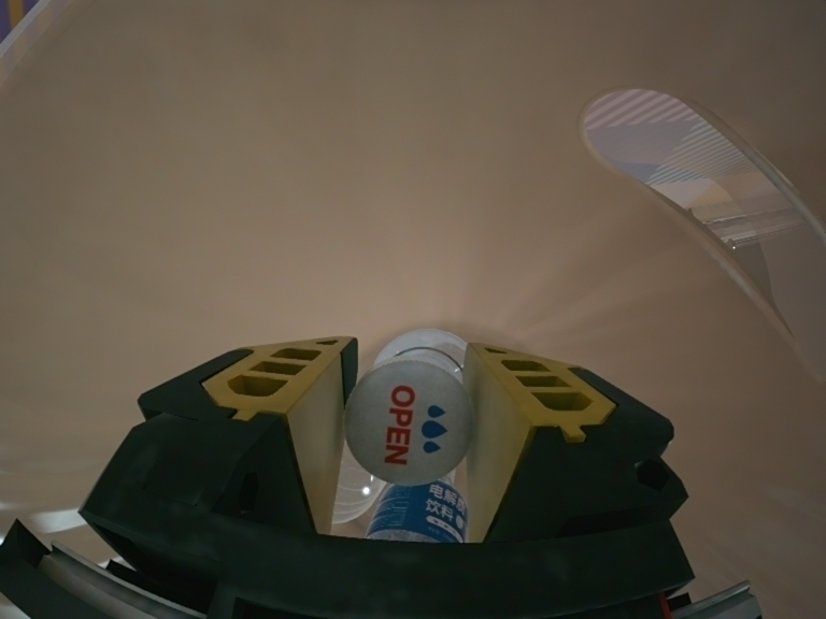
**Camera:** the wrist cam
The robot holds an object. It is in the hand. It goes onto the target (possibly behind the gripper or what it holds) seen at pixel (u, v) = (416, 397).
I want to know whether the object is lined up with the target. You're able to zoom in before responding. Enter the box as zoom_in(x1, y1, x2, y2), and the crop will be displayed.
zoom_in(310, 350, 490, 530)
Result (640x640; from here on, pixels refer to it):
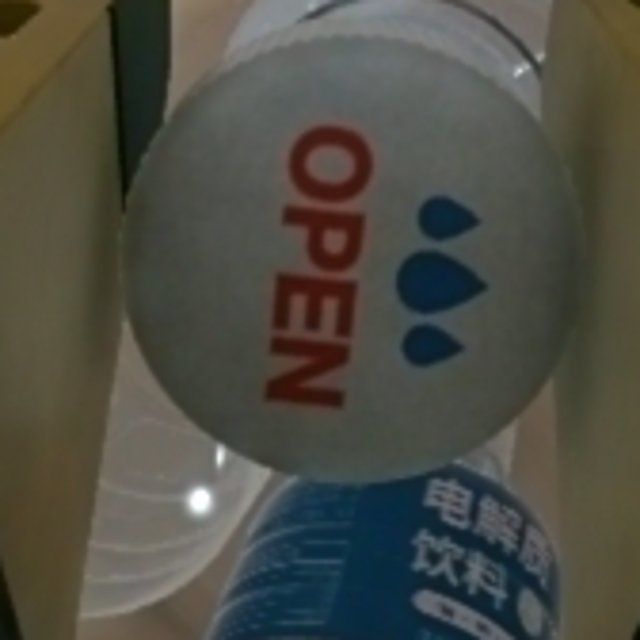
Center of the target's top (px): [379, 169]
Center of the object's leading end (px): [350, 227]
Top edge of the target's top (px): [379, 12]
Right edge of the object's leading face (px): [561, 220]
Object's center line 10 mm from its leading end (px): [352, 258]
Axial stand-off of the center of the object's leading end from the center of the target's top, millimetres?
Hard to tell when looking along the axis: probably 5 to 19 mm. A look from the side would help.
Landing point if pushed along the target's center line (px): [374, 207]
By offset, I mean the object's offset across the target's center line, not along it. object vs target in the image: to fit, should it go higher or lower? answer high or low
high
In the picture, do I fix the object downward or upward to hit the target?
Fix it upward in the picture.
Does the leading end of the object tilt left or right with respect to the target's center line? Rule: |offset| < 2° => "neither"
Left
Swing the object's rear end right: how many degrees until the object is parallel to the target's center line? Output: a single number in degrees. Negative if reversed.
-10
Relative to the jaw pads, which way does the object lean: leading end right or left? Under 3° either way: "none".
none
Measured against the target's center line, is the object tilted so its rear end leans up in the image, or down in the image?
Down
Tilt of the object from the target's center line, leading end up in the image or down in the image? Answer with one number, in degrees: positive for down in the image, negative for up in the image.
-5
